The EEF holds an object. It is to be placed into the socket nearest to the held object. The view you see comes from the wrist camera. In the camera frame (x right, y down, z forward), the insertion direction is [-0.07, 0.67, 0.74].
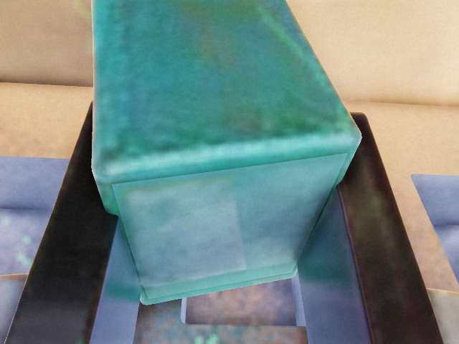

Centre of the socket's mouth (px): [249, 232]
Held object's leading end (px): [201, 198]
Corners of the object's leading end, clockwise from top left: [127, 134], [243, 121], [295, 279], [140, 309]
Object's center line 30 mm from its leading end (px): [200, 81]
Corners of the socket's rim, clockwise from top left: [191, 164], [298, 168], [326, 327], [178, 324]
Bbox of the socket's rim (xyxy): [178, 164, 326, 327]
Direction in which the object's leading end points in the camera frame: [-0.06, 0.62, 0.79]
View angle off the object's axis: 34°
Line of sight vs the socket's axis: 34°
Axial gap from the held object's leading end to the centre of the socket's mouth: 0.0118 m
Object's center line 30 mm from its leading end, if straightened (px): [204, 72]
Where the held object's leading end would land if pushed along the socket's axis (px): [200, 230]
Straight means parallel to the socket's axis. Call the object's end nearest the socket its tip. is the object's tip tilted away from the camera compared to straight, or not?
yes
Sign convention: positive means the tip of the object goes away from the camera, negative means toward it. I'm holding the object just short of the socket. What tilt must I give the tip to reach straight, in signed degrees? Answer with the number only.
-4
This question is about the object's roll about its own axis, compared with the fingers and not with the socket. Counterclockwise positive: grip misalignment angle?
+12°
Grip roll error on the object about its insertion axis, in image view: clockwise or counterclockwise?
counterclockwise
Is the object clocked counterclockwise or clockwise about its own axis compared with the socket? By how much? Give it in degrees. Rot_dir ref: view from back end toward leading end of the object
Counterclockwise, 12°
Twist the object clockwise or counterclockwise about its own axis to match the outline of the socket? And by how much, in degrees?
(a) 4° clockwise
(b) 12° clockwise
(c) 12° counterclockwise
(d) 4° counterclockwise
b
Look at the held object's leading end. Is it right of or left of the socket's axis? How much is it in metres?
Left, 0.0112 m
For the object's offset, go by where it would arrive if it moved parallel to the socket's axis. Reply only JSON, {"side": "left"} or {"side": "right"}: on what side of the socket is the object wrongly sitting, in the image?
{"side": "left"}
